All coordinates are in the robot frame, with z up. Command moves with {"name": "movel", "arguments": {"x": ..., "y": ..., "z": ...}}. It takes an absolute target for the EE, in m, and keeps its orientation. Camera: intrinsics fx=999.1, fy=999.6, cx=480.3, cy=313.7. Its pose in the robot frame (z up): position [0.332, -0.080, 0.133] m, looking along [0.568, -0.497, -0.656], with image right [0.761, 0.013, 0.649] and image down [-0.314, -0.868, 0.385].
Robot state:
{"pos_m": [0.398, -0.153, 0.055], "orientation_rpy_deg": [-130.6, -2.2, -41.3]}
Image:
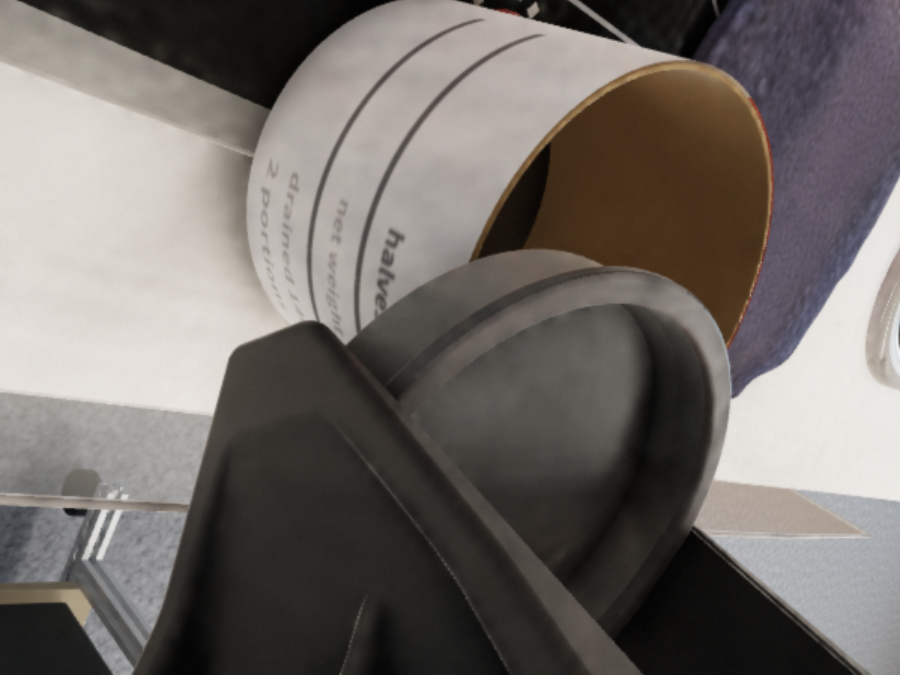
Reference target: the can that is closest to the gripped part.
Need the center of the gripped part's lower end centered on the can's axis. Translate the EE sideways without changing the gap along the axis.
{"name": "movel", "arguments": {"x": 0.430, "y": -0.140, "z": 0.055}}
